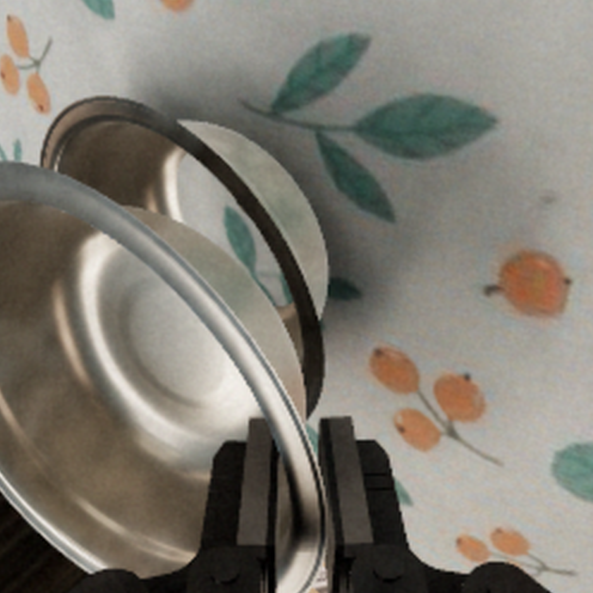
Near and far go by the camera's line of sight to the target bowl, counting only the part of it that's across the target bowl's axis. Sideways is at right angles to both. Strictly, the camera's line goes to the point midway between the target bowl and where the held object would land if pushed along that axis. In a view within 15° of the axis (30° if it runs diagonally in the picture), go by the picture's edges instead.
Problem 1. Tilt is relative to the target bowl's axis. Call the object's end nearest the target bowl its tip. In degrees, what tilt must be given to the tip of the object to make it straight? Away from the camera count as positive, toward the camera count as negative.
-13°

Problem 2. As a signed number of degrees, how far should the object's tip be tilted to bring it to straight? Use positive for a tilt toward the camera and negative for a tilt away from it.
+13°

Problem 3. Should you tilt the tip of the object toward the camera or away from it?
toward

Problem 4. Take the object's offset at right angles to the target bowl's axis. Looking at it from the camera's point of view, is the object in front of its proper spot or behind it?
front

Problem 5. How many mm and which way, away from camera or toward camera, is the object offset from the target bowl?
25 mm toward the camera.

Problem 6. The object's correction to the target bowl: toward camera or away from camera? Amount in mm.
Away from camera, 25 mm.

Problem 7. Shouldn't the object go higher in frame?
Yes
